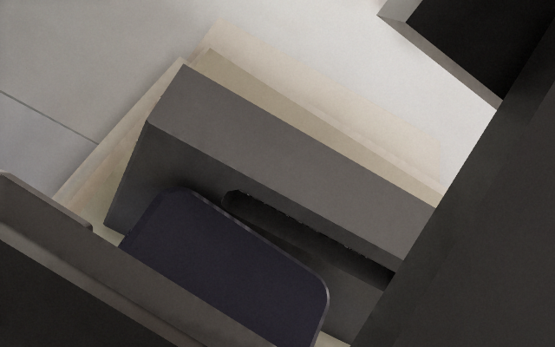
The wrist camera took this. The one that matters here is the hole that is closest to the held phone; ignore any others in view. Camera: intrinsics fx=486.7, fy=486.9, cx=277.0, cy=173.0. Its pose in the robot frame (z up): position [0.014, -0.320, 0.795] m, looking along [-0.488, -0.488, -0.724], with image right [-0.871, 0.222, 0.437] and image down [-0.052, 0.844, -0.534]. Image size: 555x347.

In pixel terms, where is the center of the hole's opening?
(317, 244)

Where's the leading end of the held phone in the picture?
(253, 233)

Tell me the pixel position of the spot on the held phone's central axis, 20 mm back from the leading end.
(227, 283)

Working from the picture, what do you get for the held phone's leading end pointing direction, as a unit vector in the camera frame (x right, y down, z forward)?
[0.40, -0.74, 0.53]

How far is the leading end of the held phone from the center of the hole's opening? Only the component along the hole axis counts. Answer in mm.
3.5 mm

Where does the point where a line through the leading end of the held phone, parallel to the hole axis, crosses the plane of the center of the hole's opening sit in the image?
(256, 225)

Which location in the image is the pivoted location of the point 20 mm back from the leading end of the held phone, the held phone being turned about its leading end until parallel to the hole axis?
(236, 283)

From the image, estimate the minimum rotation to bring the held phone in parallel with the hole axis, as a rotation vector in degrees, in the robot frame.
[9, -5, 6]

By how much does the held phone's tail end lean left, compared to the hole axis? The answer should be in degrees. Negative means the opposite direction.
9

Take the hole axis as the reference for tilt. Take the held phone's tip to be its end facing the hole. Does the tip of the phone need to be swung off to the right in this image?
No.

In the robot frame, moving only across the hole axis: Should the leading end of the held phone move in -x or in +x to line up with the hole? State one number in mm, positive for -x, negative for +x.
18.6

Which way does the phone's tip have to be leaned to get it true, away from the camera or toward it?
Away

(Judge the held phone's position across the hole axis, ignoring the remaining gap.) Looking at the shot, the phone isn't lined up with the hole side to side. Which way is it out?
Left

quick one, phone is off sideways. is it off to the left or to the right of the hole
to the left

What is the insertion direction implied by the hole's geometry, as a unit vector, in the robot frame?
[-0.50, -0.87, 0.00]

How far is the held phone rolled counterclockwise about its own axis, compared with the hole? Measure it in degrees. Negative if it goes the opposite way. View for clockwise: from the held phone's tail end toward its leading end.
-3

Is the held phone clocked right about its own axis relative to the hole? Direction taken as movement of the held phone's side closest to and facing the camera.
yes

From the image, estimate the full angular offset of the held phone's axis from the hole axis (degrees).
12°
